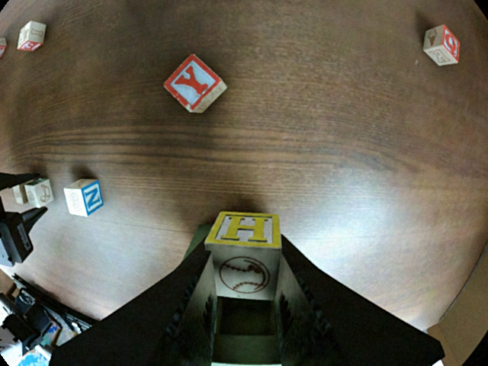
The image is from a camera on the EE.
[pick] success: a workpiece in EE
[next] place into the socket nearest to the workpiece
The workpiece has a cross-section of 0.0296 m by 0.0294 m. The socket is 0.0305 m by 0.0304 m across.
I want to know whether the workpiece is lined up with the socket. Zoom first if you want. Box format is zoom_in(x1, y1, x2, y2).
zoom_in(120, 166, 320, 366)
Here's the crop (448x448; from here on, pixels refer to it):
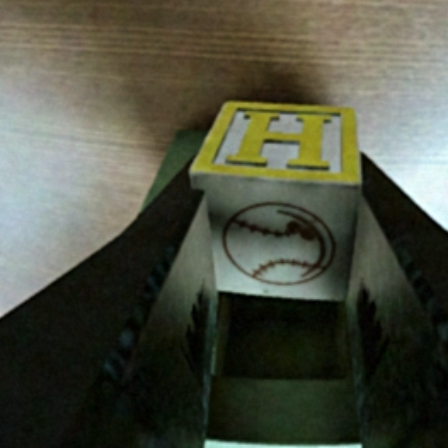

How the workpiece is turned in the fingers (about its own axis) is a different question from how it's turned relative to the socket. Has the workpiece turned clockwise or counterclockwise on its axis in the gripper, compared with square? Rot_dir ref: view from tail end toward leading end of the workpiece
clockwise

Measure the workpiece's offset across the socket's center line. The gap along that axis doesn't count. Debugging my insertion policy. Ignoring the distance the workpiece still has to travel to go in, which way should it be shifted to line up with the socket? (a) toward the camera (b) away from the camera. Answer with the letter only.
a

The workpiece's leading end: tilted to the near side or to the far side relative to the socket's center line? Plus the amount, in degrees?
0.7 deg to the near side

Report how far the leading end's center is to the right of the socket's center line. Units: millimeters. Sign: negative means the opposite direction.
0.1

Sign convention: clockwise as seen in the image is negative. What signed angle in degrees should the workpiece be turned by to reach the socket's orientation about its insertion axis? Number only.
4.7

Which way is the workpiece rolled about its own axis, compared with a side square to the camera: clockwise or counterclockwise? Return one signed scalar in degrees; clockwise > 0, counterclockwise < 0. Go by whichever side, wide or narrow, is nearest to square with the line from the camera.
6.4

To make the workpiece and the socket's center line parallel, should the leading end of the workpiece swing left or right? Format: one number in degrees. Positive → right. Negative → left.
-0.2
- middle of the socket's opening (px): [281, 327]
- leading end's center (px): [282, 249]
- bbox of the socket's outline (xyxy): [208, 280, 348, 379]
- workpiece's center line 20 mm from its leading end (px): [282, 179]
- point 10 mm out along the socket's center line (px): [281, 302]
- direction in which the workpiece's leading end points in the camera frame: [0.00, 0.96, 0.30]
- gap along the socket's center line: 20.0 mm
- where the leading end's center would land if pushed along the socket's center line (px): [281, 304]
